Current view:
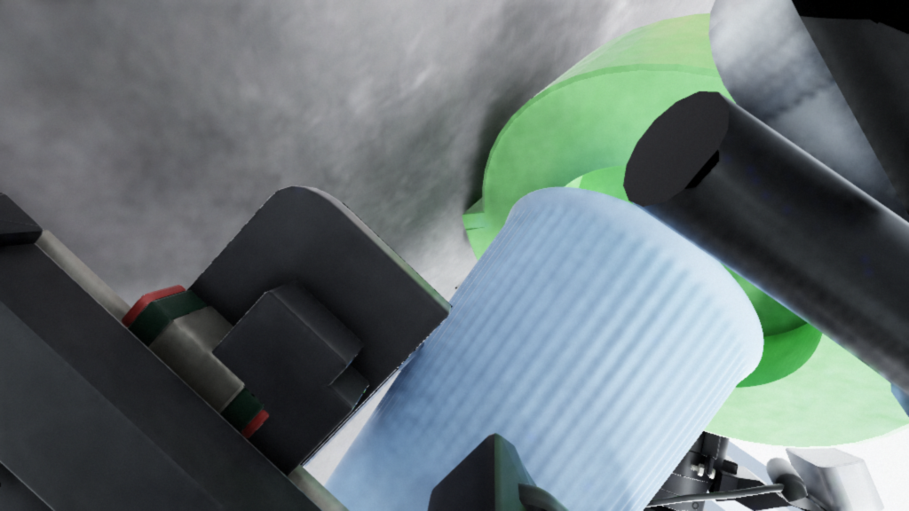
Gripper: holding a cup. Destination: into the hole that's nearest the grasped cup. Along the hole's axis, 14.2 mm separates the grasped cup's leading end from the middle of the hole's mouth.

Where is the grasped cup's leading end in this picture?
[617, 290]

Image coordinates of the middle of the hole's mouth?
[658, 286]

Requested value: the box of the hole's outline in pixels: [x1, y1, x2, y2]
[542, 165, 824, 387]

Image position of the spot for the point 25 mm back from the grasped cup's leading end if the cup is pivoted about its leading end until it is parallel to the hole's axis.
[575, 345]

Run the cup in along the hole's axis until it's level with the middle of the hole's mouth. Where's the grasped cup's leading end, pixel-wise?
[638, 262]

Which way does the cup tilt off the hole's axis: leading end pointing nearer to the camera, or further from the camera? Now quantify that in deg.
10° nearer

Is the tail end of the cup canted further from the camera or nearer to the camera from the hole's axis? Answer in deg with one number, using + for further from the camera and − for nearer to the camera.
10

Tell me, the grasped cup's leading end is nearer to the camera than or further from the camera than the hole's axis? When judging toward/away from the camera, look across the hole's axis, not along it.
Nearer
